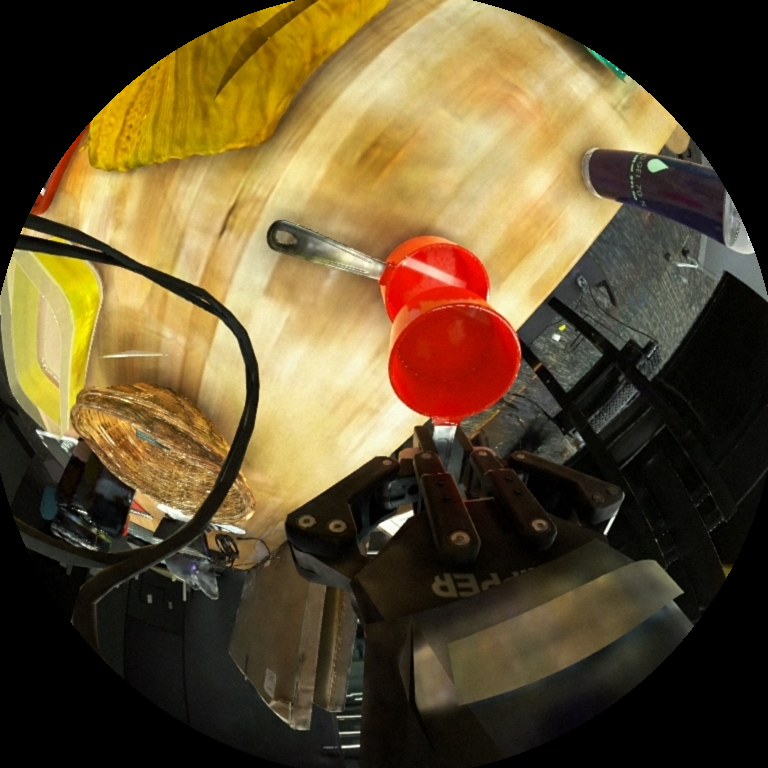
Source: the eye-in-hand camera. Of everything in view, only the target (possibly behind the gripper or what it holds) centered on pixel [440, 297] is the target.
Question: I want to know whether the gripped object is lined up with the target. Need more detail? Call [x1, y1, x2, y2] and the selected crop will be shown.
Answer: [340, 170, 590, 420]
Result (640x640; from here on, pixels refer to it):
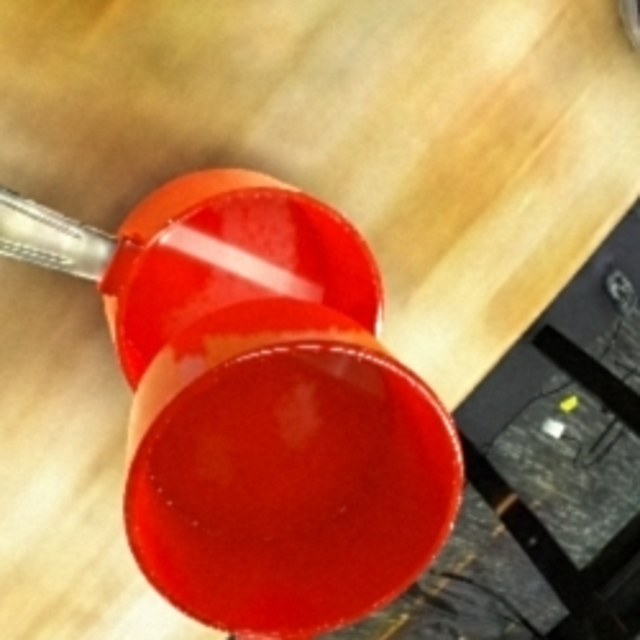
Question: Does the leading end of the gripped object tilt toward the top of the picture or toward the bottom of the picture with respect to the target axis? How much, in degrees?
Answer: 5 deg down
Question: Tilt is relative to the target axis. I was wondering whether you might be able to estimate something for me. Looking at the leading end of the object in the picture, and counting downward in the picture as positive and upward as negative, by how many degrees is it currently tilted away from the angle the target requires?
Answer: +5°
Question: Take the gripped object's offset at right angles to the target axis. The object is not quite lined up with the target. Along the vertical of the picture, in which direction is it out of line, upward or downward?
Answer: Downward
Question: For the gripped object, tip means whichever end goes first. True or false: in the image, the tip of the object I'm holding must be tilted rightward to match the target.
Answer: False
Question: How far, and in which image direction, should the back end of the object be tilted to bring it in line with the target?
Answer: 8° to the right
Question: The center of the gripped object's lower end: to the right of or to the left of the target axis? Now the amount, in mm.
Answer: 8.2 mm left
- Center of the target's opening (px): (256, 326)
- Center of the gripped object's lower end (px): (268, 429)
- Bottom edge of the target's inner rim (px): (243, 440)
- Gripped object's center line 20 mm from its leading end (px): (288, 475)
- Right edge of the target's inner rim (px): (376, 327)
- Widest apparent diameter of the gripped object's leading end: 272 px
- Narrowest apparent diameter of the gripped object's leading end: 241 px
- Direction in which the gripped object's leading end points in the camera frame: [0.00, -0.58, 0.82]
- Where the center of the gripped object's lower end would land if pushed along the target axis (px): (223, 356)
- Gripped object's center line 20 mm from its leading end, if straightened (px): (299, 482)
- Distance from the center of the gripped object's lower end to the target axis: 11.8 mm
